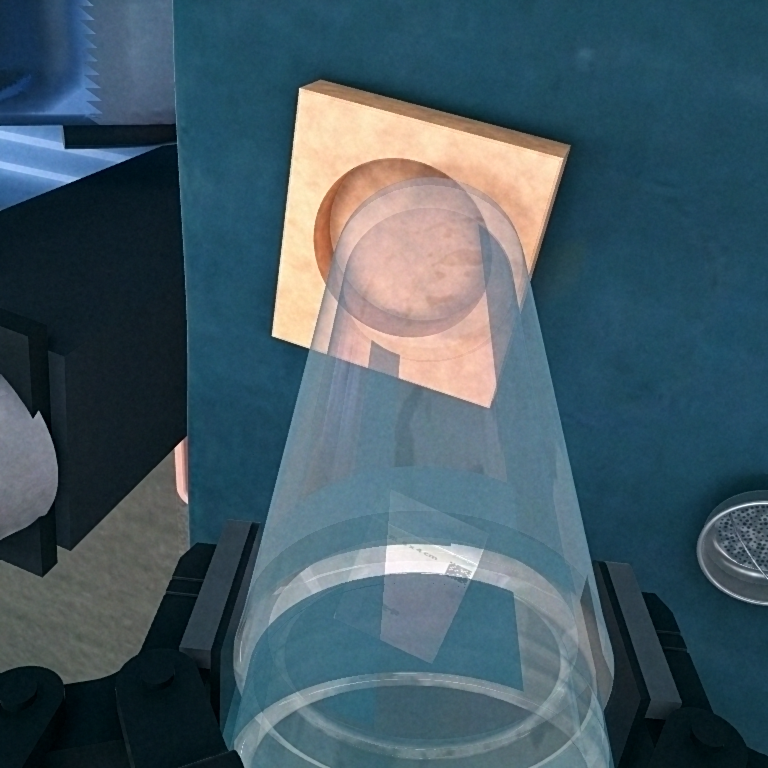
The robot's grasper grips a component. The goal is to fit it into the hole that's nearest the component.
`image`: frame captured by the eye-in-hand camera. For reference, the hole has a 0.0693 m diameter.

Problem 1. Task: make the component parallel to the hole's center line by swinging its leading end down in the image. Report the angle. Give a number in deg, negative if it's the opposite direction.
4.2

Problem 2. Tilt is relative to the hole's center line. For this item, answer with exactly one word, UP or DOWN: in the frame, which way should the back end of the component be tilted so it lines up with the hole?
UP

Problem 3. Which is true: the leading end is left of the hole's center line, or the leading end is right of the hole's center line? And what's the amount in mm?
14.2 mm right

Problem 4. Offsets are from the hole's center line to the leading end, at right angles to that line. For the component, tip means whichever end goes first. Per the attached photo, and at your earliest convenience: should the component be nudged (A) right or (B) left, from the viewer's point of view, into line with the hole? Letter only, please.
B

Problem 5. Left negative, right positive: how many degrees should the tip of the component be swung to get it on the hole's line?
15.5°

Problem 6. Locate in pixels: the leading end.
(428, 267)

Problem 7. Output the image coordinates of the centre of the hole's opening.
(399, 252)

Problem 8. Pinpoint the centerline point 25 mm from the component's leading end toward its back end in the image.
(427, 300)

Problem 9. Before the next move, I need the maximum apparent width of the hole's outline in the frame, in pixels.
188

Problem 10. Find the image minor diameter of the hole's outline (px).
168

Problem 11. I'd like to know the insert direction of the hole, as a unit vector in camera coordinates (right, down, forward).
[0.32, -0.47, 0.82]

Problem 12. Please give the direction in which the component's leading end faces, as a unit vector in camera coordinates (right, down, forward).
[0.05, -0.55, 0.83]

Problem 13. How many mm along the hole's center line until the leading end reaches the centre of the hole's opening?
11.1 mm

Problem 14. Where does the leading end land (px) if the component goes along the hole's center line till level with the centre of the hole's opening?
(436, 256)
